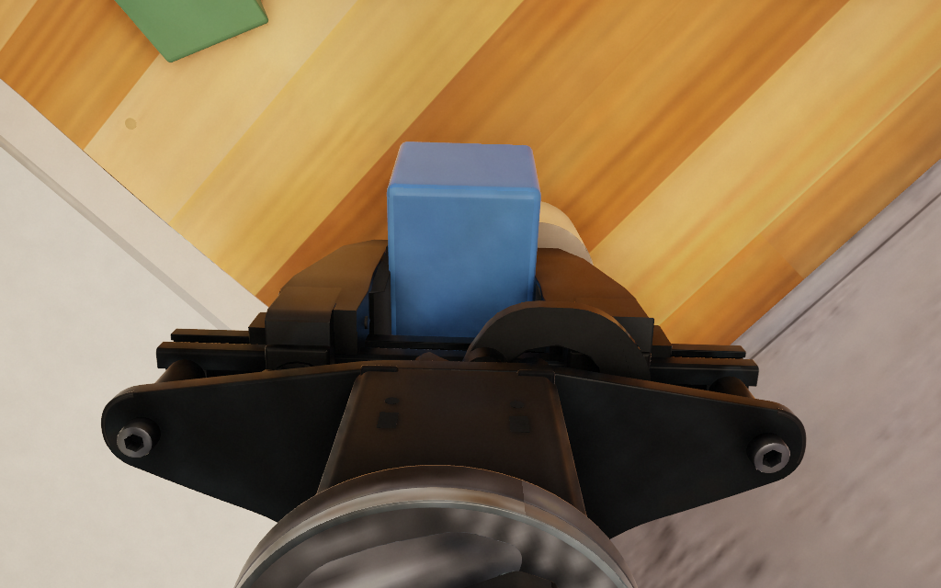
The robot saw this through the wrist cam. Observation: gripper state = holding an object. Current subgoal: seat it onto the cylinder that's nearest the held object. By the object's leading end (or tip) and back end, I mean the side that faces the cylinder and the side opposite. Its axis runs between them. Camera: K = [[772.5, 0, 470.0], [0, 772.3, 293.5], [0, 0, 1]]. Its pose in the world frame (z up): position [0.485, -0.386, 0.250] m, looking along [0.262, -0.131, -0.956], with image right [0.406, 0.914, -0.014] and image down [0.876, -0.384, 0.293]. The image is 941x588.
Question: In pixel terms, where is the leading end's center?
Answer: (463, 268)
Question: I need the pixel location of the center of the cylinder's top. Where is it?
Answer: (535, 280)
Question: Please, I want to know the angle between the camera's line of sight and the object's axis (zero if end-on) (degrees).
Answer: 25°
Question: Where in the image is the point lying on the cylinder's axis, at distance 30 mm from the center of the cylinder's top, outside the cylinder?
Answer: (545, 320)
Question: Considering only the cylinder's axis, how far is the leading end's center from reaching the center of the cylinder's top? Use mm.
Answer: 6 mm
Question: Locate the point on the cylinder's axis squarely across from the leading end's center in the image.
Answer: (537, 286)
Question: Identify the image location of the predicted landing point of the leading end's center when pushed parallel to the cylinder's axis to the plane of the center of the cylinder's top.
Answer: (463, 261)
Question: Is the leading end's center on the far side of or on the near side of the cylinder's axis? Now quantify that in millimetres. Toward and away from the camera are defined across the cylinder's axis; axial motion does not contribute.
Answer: near side, 6 mm
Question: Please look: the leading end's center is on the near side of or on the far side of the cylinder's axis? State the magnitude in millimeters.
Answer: near side, 6 mm
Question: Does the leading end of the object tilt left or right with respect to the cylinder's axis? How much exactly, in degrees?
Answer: right, 1°
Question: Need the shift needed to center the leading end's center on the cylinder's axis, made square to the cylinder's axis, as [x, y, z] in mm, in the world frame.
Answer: [11.2, 14.0, 0.0]
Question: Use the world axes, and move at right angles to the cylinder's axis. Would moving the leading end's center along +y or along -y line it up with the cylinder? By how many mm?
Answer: +y, 14 mm
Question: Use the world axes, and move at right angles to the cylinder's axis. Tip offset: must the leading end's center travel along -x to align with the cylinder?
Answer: no
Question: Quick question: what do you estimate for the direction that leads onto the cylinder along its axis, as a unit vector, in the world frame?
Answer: [0.00, 0.00, -1.00]
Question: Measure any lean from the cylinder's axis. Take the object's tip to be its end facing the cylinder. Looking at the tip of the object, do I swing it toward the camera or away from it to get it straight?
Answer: Away
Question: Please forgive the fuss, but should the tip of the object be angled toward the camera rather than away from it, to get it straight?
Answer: No
